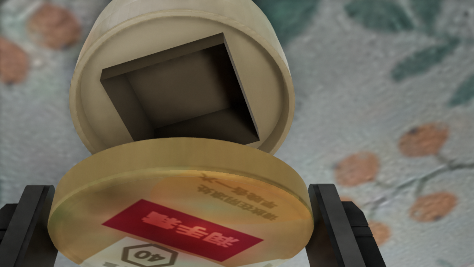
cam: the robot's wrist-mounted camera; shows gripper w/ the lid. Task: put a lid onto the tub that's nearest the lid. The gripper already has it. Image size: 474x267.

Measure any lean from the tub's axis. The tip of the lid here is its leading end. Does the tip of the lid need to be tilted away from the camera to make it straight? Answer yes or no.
yes
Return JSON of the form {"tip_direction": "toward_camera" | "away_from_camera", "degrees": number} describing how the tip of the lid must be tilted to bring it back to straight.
{"tip_direction": "away_from_camera", "degrees": 15.3}
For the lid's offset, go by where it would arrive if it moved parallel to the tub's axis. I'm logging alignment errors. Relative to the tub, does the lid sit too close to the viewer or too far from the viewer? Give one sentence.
It sits too far from the viewer.
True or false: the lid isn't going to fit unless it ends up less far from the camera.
True
